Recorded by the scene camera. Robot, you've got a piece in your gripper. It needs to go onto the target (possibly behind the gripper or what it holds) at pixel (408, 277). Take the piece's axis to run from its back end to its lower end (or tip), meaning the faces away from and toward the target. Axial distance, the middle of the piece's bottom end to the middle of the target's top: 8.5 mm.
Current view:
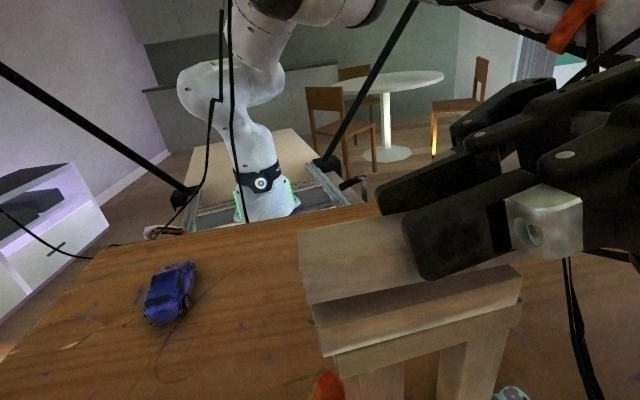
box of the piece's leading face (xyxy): [304, 225, 535, 306]
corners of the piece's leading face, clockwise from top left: [304, 262], [488, 225], [535, 259], [307, 306]
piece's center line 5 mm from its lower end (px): [407, 249]
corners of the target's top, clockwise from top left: [304, 279], [478, 236], [526, 276], [316, 332]
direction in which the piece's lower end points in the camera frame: [0.17, 0.91, 0.38]
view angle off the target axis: 47 degrees
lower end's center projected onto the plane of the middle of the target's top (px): [408, 278]
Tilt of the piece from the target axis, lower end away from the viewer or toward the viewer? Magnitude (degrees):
5 degrees toward
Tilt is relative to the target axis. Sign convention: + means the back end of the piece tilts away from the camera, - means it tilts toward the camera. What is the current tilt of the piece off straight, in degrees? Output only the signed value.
+5
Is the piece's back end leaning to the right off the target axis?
no
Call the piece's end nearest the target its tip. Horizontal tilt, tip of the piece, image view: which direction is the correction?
Left
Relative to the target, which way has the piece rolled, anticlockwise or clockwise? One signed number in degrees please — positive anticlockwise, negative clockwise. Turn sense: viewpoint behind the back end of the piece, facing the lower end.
-5
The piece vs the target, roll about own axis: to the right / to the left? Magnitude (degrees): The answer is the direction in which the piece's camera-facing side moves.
5 degrees left
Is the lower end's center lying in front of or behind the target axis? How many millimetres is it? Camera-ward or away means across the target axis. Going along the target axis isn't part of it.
0.5 mm in front
